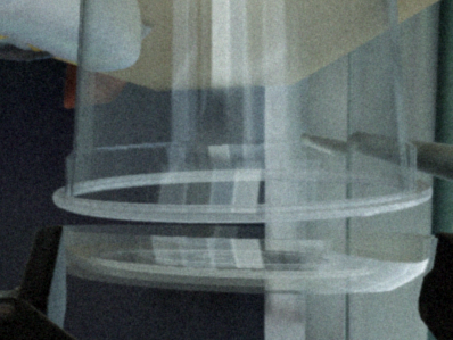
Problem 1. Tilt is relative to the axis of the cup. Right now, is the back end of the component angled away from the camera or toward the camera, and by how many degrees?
Toward the camera, 8 degrees

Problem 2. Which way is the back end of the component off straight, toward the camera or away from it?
Toward the camera, by 8°.

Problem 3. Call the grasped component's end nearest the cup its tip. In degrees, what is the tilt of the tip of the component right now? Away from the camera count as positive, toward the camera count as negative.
+8°

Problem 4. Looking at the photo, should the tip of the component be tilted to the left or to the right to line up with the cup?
To the left.
